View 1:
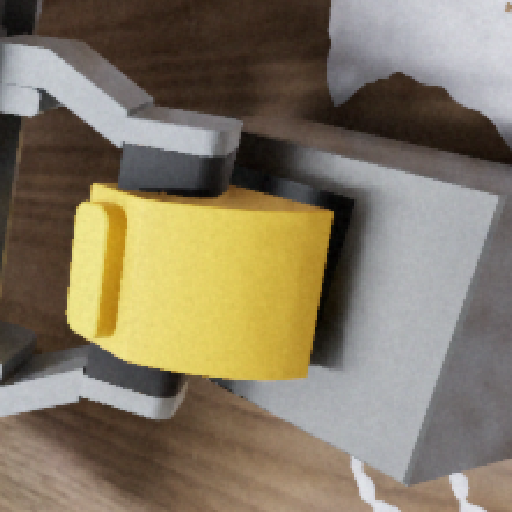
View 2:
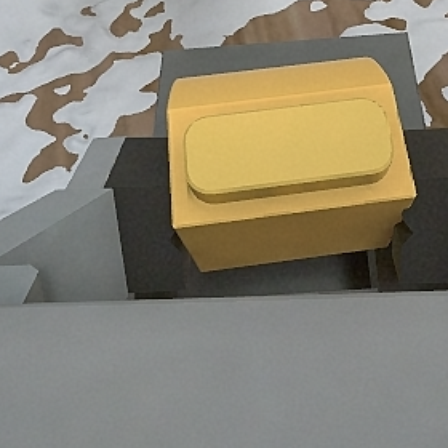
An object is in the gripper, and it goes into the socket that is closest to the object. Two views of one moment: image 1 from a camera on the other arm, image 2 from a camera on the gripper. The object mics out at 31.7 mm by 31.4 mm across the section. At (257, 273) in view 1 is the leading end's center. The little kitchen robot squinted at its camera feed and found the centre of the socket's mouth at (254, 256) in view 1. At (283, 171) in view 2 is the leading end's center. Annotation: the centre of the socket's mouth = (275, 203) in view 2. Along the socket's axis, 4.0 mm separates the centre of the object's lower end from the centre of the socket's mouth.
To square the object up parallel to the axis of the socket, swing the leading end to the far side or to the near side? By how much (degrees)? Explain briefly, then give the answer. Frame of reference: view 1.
If it were straight, the object would be seen about 36° from end-on
It's seen about 48° from end-on
Its tail end leans 48 - 36 = 12° to the far side, so its leading end points to the near side
=> 12 deg to the far side
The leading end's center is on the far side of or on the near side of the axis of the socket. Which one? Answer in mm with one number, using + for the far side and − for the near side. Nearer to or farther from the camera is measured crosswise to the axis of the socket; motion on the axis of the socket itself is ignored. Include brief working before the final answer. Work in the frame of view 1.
View 1: leading end at (257, 273), socket at (254, 256)
View 2: leading end at (283, 171), socket at (275, 203)
Let g be the gap along the axis, d the offset away from view 1's camera, and s the offset downward in view 1
s ≈ 3.4 mm
In view 1 it looks -0.2 mm out along the axis: 0.59 g + 0.81 d - 0.01 s = -0.2
In view 2 it looks 5.3 mm out along the axis: 0.47 g - 0.85 d + 0.21 s = 5.3
Solving: g = 4.1 mm, d = -3.2 mm
=> -3.2
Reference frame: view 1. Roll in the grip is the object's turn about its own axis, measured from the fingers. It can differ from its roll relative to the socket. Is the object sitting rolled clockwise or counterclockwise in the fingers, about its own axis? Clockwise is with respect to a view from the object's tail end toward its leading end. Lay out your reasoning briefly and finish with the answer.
Across its leading end, its midline runs from (246, 349) to (269, 194)
Square in the fingers, that would run from (240, 346) to (275, 196)
So it's rolled about 6° counterclockwise
=> counterclockwise
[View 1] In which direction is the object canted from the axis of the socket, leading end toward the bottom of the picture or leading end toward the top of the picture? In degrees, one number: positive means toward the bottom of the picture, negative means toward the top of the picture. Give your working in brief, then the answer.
Leading end at (257, 273)
30 mm back along its center line: (125, 280)
If it were straight, that would be at (149, 281)
The difference has a component of 2.5 px toward the top of the picture
At about 5.43 px/mm, that's 2.5 / 5.43 = 0.5 mm
Its tail end leans asin(0.5 / 30) = 1° that way, so its leading end points toward the bottom of the picture
=> +1
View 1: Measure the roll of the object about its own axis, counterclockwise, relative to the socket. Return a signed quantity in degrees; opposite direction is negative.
+5
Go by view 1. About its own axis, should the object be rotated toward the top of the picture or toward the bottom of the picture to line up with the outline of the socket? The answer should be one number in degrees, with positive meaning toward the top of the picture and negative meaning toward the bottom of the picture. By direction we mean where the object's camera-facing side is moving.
-5
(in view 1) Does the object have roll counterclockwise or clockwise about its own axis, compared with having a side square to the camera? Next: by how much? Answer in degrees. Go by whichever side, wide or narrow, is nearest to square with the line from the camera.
18 deg clockwise
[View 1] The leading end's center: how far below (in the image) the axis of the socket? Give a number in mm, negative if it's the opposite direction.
+3.4
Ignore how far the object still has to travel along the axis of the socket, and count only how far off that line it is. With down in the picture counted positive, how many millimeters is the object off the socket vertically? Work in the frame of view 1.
3.4 mm
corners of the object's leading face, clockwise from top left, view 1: (212, 180), (335, 210), (308, 378), (194, 324)
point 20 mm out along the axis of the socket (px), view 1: (186, 260)
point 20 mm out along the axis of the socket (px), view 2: (263, 143)
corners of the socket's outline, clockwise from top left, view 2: (189, 133), (359, 121), (378, 288), (176, 300)
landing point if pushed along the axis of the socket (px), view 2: (285, 182)
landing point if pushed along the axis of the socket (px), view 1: (270, 272)
